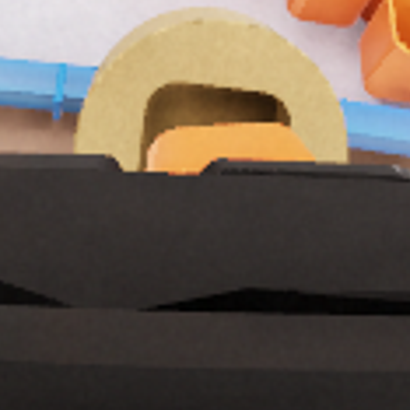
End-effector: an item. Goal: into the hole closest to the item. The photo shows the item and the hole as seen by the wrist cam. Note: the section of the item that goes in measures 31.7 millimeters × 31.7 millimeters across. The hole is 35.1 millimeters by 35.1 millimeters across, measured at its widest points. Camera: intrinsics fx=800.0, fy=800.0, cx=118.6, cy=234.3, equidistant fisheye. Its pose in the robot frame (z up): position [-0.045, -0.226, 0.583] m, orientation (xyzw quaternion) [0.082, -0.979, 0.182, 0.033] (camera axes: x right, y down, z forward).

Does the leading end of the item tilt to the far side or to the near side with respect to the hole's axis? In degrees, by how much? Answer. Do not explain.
1.6 degrees to the far side

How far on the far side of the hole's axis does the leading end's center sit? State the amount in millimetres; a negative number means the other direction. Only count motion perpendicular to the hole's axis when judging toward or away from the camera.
0.4

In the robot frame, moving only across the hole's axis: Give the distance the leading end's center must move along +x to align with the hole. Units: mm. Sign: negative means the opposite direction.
0.6

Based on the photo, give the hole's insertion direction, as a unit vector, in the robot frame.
[0.00, -0.67, -0.74]

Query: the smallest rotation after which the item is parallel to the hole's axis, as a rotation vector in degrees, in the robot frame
[-1, -1, 1]

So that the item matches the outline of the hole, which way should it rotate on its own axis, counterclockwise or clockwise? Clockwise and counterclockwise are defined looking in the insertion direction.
clockwise

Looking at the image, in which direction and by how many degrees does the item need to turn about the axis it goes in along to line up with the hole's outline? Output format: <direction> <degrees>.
clockwise 10.9
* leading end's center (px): (226, 198)
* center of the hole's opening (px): (212, 158)
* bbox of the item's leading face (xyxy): [145, 119, 302, 273]
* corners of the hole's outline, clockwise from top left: (148, 78), (295, 96), (272, 234), (132, 219)
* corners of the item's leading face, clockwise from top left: (145, 129), (299, 119), (302, 263), (156, 273)
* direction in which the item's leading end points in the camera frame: [0.05, -0.34, 0.94]
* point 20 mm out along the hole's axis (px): (220, 183)
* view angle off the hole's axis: 16.4 degrees
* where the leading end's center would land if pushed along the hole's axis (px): (215, 159)
